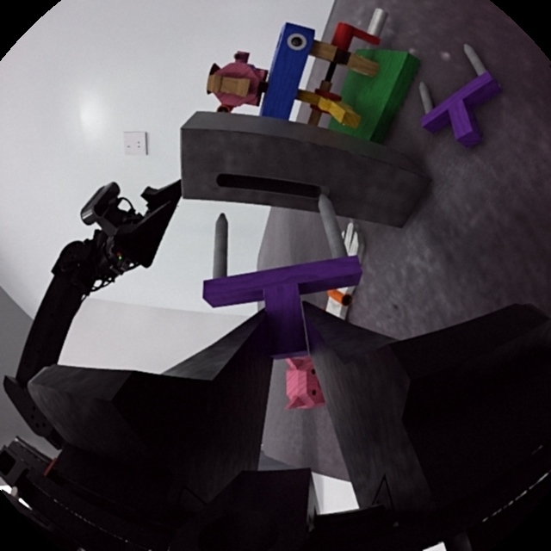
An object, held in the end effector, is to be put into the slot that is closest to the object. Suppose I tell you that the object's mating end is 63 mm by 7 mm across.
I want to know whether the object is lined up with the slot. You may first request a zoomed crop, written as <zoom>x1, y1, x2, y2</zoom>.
<zoom>100, 90, 410, 400</zoom>
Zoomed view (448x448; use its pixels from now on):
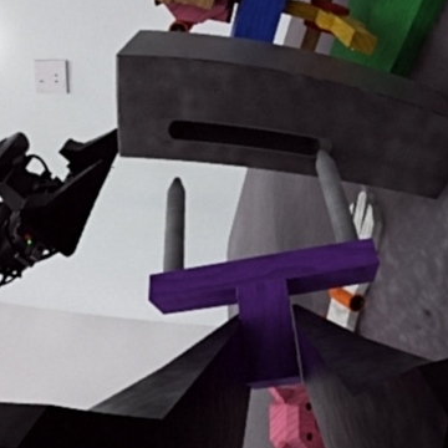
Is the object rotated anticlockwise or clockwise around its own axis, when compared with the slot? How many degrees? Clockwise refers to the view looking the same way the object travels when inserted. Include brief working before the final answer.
Across its leading end, its midline runs from [173, 179] to [325, 151]
Matched to the slot, that would run from [168, 160] to [321, 171]
So it's rolled about 21° anticlockwise
Final answer: anticlockwise, 21°
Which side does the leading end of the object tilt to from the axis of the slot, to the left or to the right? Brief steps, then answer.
Leading end at [248, 164]
50 mm back along its center line: [262, 283]
If it were straight, that would be at [256, 269]
The difference has a component of 5.5 px to the right
At about 3.5 px/mm, that's 5.5 / 3.5 = 1.6 mm
Its tail end leans asin(1.6 / 50) = 2° that way, so its leading end points to the left
Final answer: left
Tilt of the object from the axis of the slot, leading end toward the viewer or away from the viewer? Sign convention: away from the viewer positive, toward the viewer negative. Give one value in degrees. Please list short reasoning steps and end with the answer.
If it were straight, the object would be seen about 35° from end-on
It's seen about 44° from end-on
Its tail end leans 44 - 35 = 9° away from the viewer, so its leading end points toward the viewer
Final answer: -9
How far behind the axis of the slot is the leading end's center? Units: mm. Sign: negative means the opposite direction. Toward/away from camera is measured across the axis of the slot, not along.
+0.7
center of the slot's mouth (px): [246, 137]
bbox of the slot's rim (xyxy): [167, 119, 323, 156]
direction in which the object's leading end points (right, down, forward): [-0.10, -0.87, 0.48]
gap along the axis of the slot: 19.2 mm
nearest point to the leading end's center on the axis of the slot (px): [248, 162]
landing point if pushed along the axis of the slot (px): [246, 138]
